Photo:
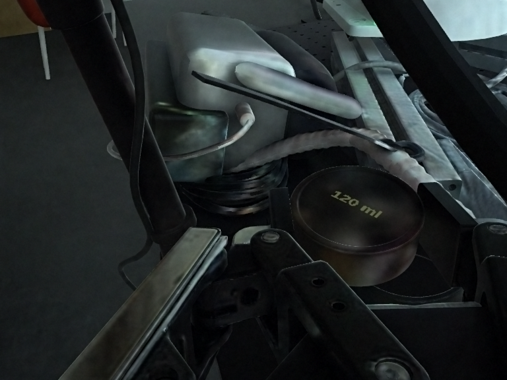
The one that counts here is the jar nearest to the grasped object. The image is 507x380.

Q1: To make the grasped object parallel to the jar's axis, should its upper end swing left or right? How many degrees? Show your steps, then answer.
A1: Leading end at (351, 236)
10 mm back along its center line: (354, 217)
If it were straight, that would be at (352, 215)
The difference has a component of 2.0 px right
At about 2.77 px/mm, that's 2.0 / 2.77 = 0.7 mm
Its upper end leans asin(0.7 / 10) = 4° that way, so its leading end points left
Answer: Left, 4 deg
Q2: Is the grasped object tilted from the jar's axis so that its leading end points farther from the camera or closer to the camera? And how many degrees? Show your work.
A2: Leading end at (351, 236)
10 mm back along its center line: (354, 217)
If it were straight, that would be at (352, 215)
The difference has a component of 1.2 px closer to the camera
At about 1.6 px/mm, that's 1.2 / 1.6 = 0.7 mm
Its upper end leans asin(0.7 / 10) = 4° that way, so its leading end points farther from the camera
Answer: Farther, 4 deg
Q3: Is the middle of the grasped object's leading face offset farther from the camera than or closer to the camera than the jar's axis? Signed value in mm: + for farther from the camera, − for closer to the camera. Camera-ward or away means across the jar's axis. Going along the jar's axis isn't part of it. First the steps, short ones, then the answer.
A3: Leading end at (351, 236), jar at (406, 253)
Gap along the axis ≈ 2.9 mm
Pushed straight on, it lands at (351, 242)
Its miss has a component of 4.1 px farther from the camera
Scale that way ≈ 1.7 px/mm
Offset = 4.1 / 1.7 = 2.4 mm
Answer: 2.4
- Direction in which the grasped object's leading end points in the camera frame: [0.03, 0.79, 0.61]
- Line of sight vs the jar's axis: 50 deg
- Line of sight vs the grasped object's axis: 47 deg
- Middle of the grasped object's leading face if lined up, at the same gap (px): (407, 247)
